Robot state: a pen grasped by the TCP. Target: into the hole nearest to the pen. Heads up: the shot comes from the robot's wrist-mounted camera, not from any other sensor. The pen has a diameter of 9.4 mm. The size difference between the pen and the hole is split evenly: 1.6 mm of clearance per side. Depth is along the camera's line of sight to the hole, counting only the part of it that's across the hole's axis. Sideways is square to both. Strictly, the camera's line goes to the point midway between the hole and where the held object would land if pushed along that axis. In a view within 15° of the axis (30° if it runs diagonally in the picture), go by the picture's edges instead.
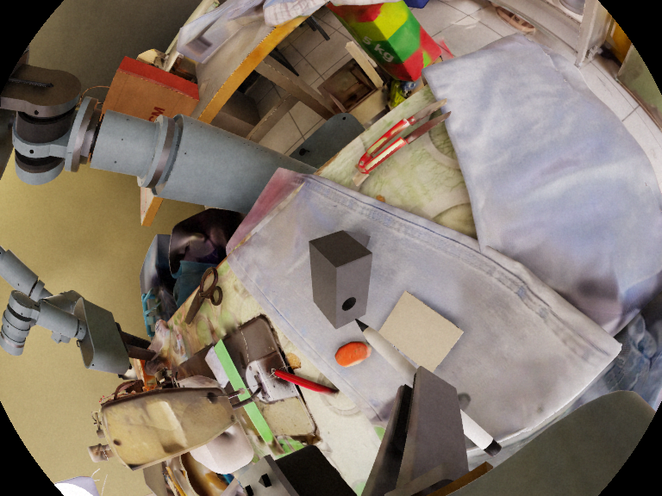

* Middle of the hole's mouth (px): (349,304)
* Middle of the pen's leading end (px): (355,318)
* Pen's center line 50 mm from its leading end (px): (405,368)
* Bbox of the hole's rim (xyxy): [341, 297, 356, 310]
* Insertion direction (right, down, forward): [-0.52, -0.47, 0.71]
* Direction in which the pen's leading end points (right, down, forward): [-0.61, -0.54, 0.58]
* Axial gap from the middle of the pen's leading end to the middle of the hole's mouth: 12.7 mm
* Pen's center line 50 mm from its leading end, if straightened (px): (402,369)
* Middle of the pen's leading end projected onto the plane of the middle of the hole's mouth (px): (344,307)

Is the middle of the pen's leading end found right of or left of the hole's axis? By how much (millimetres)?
Left, 3.9 mm

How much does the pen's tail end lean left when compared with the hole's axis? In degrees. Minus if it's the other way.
-2

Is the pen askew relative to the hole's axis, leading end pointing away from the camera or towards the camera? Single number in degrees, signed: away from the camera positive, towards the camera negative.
-9

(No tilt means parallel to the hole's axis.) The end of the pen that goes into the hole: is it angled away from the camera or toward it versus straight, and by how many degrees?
Toward the camera, 9°
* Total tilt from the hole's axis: 10 deg
